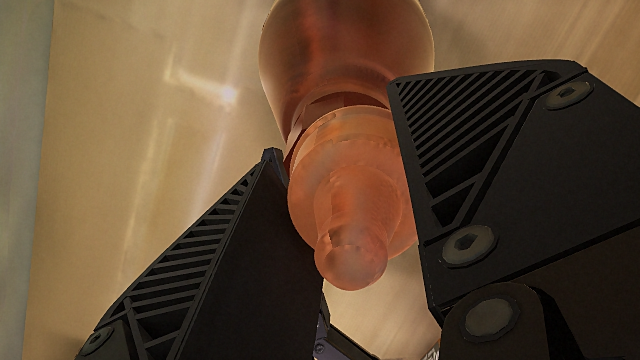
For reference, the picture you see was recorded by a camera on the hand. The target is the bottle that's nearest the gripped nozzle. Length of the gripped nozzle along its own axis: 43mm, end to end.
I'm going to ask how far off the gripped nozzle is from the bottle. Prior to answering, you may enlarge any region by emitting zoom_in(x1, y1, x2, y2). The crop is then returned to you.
zoom_in(190, 20, 530, 360)
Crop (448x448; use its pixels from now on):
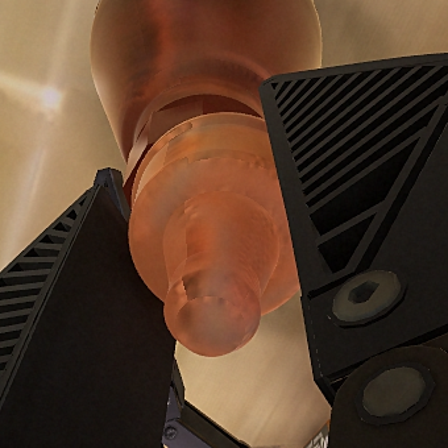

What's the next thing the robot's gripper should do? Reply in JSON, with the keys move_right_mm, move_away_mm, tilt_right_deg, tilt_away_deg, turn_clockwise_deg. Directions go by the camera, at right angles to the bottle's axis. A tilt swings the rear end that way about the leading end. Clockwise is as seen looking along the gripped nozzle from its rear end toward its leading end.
{"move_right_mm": -5.7, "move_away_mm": 0.0, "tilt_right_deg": 4, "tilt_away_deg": 9, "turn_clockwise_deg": 0}

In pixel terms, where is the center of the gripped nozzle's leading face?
[226, 203]

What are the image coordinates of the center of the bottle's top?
[193, 195]

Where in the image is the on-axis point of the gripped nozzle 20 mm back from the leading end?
[221, 251]

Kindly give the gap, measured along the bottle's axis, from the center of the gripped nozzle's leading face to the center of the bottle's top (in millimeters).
2.8

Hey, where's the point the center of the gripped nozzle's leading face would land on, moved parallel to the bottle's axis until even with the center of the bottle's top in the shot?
[226, 195]
